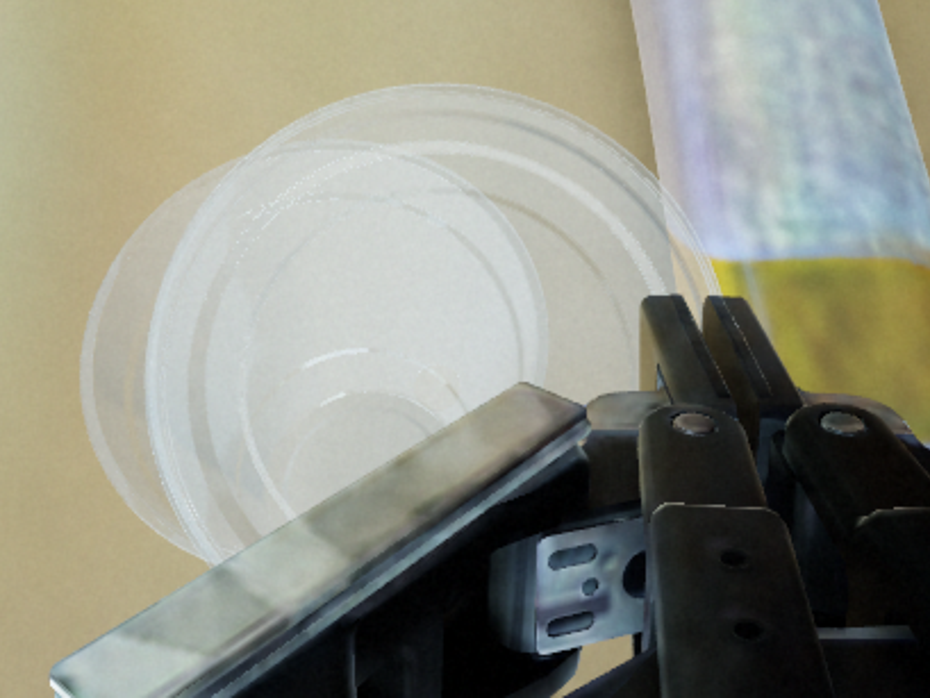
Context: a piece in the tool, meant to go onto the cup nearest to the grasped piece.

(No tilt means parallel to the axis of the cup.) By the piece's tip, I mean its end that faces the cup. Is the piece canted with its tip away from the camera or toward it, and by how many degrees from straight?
Tip away from the camera, 32.8°
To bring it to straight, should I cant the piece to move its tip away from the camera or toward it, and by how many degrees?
Tip toward the camera, 32.8°
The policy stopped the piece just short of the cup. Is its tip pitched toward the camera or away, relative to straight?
Its tip is pitched away from the camera.
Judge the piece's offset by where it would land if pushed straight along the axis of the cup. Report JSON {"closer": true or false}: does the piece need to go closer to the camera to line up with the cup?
{"closer": false}
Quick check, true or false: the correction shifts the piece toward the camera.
False
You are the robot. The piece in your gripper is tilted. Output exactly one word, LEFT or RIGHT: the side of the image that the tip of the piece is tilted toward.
RIGHT
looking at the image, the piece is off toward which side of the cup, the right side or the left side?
the right side
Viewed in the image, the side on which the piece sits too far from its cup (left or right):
Right
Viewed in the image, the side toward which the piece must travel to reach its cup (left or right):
Left
